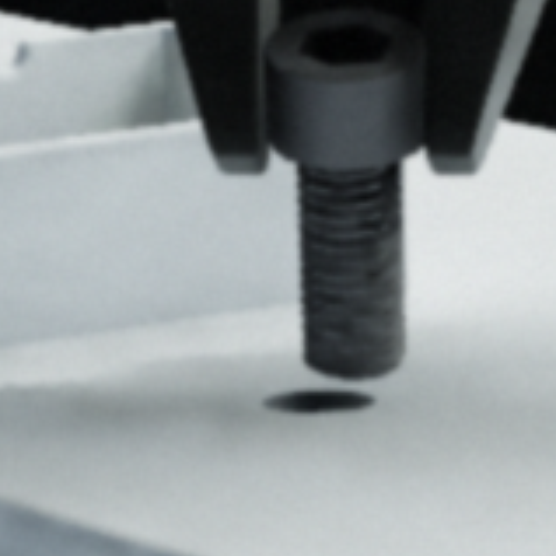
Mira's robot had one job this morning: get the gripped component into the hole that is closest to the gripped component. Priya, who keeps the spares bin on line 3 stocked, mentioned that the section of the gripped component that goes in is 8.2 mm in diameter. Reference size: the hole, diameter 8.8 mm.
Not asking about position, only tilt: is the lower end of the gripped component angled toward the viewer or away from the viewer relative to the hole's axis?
Away
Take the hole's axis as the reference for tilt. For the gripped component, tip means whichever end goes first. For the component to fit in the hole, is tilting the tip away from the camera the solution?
No
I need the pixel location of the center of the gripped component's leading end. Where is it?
(354, 358)
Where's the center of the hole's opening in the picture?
(318, 400)
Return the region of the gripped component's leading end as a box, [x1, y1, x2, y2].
[303, 333, 406, 383]
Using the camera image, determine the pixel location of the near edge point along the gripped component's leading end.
(355, 384)
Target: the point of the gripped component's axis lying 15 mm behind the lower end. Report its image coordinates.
(349, 191)
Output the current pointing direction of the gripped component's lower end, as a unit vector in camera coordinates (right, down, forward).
[0.03, 0.87, 0.49]
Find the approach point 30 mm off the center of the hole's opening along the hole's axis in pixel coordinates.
(310, 26)
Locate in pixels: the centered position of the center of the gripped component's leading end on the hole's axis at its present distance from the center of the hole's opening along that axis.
(317, 364)
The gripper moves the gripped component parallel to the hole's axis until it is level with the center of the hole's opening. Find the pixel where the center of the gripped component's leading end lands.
(355, 394)
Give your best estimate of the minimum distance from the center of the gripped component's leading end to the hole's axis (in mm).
3.6 mm
